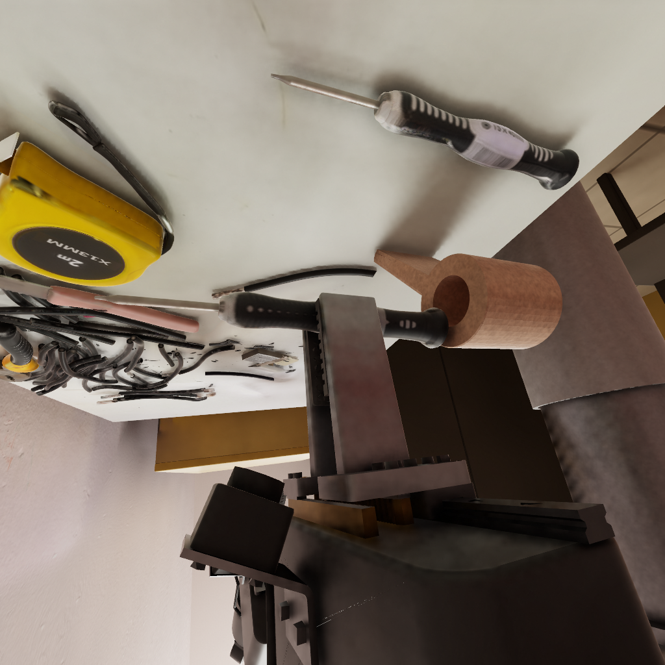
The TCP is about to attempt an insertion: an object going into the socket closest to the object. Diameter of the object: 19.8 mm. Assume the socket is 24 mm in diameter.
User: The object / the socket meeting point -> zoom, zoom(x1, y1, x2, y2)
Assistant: zoom(330, 240, 520, 430)
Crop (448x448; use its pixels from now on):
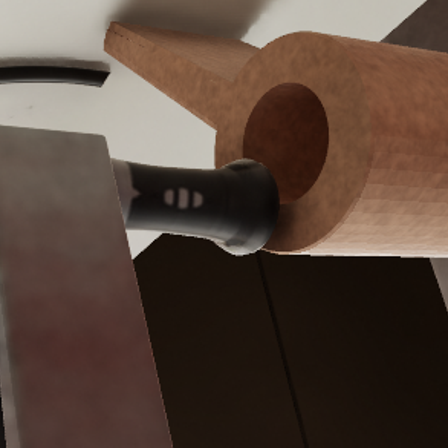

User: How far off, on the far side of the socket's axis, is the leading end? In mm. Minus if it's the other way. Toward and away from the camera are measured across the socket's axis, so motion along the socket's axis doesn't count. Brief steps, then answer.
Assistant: Leading end at (251, 207), socket at (282, 143)
Gap along the axis ≈ 0.8 mm
Pushed straight in, it lands at (254, 208)
Its miss has a component of 21.7 px away from the camera
Scale that way ≈ 3.4 px/mm
Offset = 21.7 / 3.4 = 6.4 mm
So: +6.4

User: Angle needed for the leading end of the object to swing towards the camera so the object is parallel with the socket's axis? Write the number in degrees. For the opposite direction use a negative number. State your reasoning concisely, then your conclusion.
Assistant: Leading end at (251, 207)
20 mm back along its center line: (170, 200)
If it were straight, that would be at (170, 204)
The difference has a component of 1.0 px away from the camera
At about 2.92 px/mm, that's 1.0 / 2.92 = 0.3 mm
Its tail end leans asin(0.3 / 20) = 1° that way, so its leading end points towards the camera
So: -1

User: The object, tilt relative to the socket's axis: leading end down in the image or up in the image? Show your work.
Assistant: Leading end at (251, 207)
20 mm back along its center line: (170, 200)
If it were straight, that would be at (170, 204)
The difference has a component of 4.1 px up in the image
At about 5.07 px/mm, that's 4.1 / 5.07 = 0.8 mm
Its tail end leans asin(0.8 / 20) = 2° that way, so its leading end points down in the image
So: Down
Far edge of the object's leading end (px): (222, 204)
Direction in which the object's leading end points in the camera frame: [0.93, 0.07, 0.37]
